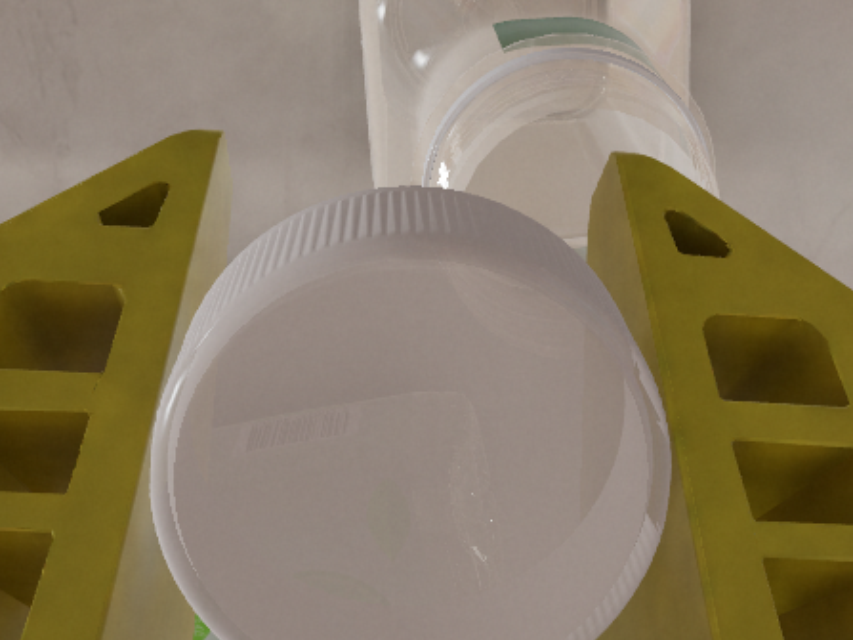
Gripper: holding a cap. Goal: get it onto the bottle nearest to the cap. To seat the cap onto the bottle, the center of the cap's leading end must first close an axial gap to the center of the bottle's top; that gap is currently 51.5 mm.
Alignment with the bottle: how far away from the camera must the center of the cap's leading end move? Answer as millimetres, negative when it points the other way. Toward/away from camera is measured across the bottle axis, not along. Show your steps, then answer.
Leading end at (409, 413), bottle at (582, 233)
Gap along the axis ≈ 51.5 mm
Pushed straight on, it lands at (403, 216)
Its miss has a component of 57.1 px closer to the camera
Scale that way ≈ 7.45 px/mm
Offset = 57.1 / 7.45 = 7.7 mm
=> 7.7
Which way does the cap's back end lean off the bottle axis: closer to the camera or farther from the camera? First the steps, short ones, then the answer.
Leading end at (409, 413)
10 mm back along its center line: (411, 462)
If it were straight, that would be at (410, 473)
The difference has a component of 10.5 px closer to the camera
At about 11.03 px/mm, that's 10.5 / 11.03 = 1.0 mm
Its back end leans asin(1.0 / 10) = 6° that way, so its leading end points farther from the camera
=> Closer
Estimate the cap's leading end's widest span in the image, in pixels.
464
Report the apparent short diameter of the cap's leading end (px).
430
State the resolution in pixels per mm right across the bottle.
7.9
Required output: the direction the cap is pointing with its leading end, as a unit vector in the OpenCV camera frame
[-0.05, -0.28, 0.96]
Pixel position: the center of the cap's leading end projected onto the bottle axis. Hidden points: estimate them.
(666, 434)
